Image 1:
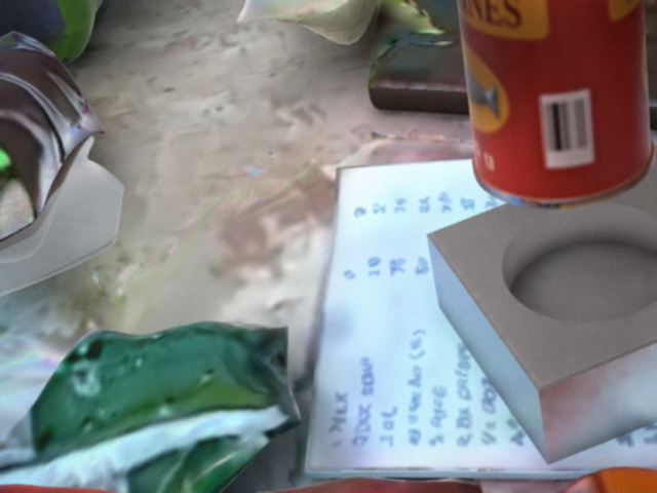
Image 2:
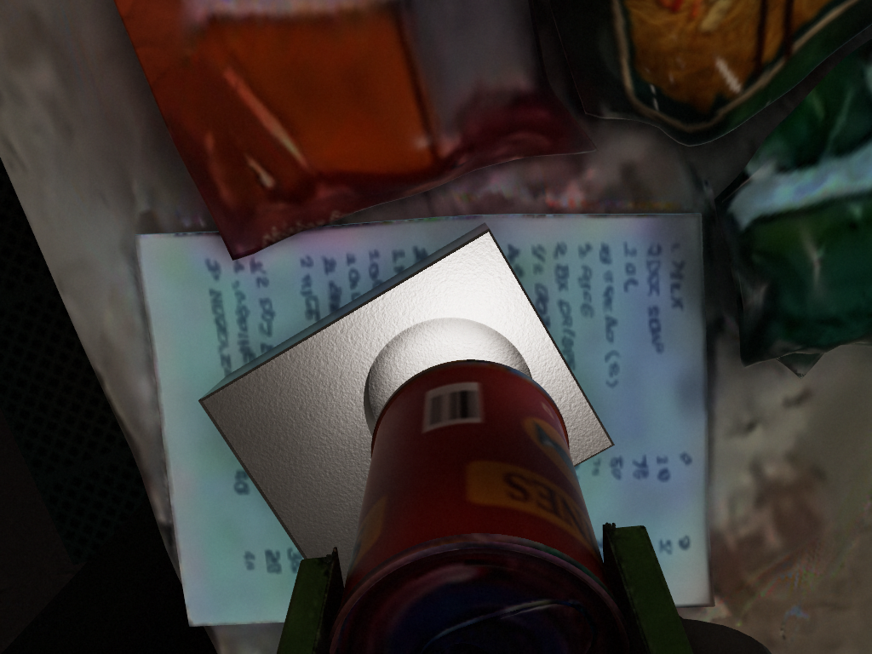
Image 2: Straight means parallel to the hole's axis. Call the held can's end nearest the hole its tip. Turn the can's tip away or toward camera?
away
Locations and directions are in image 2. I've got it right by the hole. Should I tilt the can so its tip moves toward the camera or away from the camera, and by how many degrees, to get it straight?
Tip away from the camera, 8°
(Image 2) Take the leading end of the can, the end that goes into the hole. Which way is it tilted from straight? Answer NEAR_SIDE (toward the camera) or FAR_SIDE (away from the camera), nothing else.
NEAR_SIDE
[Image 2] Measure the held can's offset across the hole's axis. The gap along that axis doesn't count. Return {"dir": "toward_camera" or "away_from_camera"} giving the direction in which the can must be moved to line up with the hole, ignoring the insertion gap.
{"dir": "toward_camera"}
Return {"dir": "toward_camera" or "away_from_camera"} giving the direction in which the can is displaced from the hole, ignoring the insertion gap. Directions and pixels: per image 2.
{"dir": "away_from_camera"}
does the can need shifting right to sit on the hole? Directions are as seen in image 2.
no
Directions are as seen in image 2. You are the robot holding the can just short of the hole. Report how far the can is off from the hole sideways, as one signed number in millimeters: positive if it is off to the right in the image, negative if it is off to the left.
+5.7 mm
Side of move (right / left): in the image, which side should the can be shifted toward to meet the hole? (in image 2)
Left
